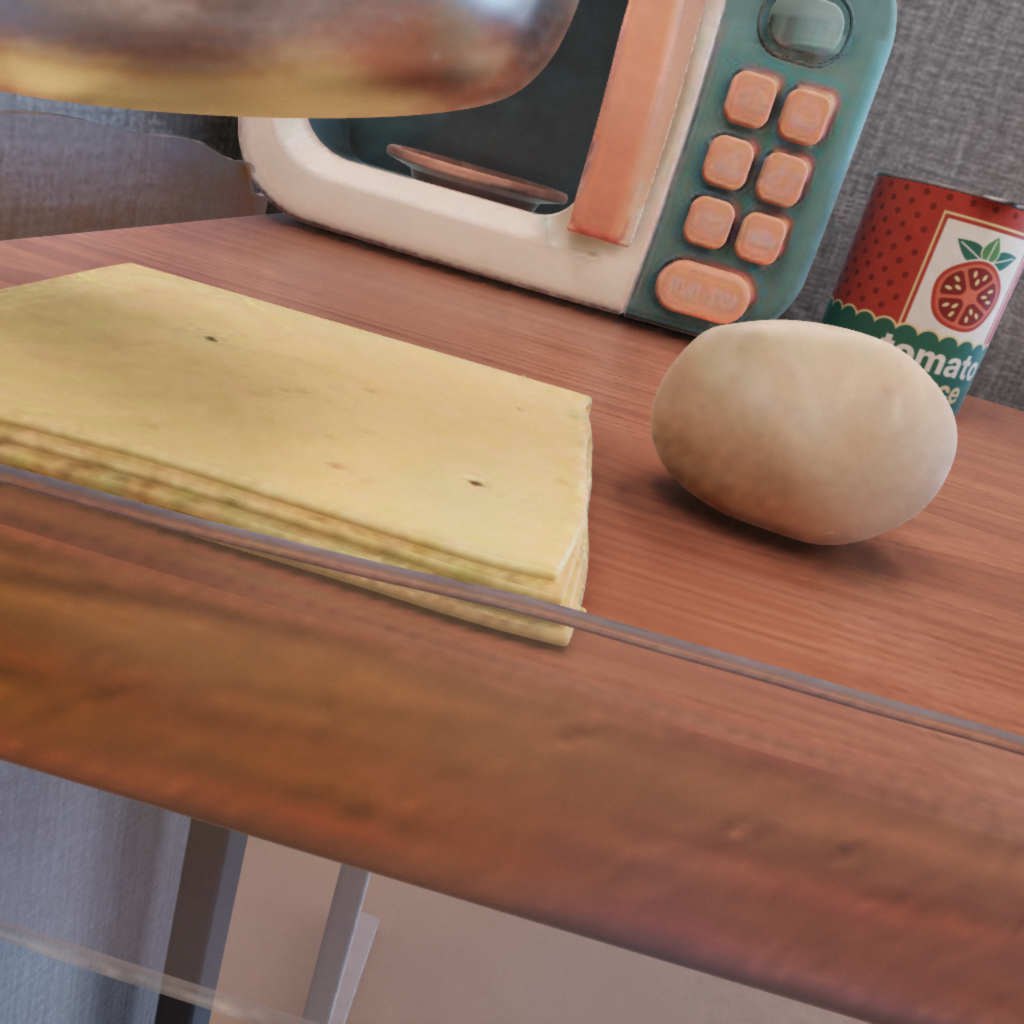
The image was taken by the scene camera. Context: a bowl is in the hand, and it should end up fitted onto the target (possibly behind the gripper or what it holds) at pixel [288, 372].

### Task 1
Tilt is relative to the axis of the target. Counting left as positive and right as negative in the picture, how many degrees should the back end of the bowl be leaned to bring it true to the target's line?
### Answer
-12.1°
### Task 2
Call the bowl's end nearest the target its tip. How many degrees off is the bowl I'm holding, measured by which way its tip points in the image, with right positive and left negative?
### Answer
12.1°
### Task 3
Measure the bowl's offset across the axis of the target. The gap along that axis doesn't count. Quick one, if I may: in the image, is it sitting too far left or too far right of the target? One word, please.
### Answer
left
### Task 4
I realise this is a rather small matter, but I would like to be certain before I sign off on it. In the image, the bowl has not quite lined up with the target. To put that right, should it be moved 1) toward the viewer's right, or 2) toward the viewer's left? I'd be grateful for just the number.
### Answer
1
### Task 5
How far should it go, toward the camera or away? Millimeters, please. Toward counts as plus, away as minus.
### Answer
+3.5 mm
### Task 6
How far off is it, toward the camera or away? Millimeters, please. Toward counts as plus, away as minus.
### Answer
-3.5 mm
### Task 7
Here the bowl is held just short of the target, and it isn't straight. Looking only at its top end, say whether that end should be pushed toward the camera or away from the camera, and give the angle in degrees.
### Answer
Away from the camera, 7.8°
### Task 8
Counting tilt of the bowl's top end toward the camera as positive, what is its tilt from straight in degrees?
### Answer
7.8°
